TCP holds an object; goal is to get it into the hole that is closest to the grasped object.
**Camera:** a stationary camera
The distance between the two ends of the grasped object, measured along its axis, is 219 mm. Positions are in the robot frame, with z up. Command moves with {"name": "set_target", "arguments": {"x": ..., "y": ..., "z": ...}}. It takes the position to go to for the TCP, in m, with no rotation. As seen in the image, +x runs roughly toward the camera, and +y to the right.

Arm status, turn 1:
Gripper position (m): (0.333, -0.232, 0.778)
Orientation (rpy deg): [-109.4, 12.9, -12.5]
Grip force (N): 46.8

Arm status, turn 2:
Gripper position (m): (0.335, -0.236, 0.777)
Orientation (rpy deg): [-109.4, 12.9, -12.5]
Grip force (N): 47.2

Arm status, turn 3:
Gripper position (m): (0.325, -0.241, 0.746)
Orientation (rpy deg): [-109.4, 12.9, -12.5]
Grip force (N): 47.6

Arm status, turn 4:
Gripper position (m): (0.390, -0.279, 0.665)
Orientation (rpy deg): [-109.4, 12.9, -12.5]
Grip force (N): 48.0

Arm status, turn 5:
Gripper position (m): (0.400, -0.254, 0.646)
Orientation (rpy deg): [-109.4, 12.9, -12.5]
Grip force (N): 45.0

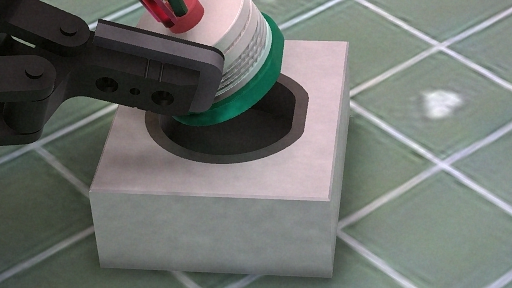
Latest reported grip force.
45.0 N
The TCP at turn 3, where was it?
(0.325, -0.241, 0.746)
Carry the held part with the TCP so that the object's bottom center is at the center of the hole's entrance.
{"name": "set_target", "arguments": {"x": 0.408, "y": -0.255, "z": 0.637}}
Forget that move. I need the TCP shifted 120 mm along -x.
{"name": "set_target", "arguments": {"x": 0.280, "y": -0.254, "z": 0.646}}
